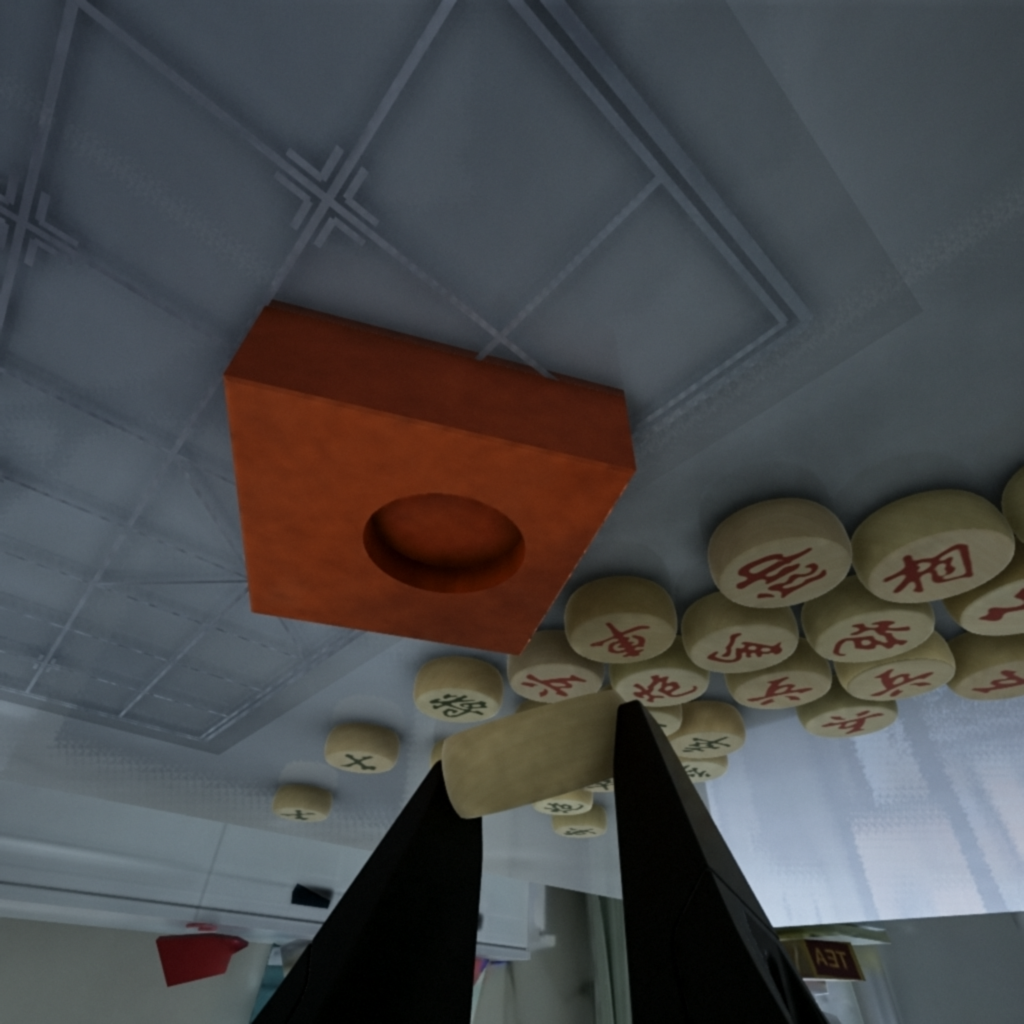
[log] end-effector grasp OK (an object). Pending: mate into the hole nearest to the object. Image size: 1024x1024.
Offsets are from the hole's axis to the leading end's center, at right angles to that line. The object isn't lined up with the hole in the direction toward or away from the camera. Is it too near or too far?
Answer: Too far

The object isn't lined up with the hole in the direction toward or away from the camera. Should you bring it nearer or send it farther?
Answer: Nearer

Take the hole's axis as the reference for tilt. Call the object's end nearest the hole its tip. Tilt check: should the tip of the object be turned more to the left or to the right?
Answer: right

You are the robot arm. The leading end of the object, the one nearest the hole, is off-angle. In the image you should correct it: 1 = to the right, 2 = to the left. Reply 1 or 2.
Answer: 1

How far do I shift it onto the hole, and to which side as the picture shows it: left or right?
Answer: 20.4 mm to the left

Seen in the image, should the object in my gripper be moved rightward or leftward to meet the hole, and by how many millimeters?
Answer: Leftward, 20.4 mm

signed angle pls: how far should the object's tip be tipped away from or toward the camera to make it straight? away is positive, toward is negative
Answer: +17°
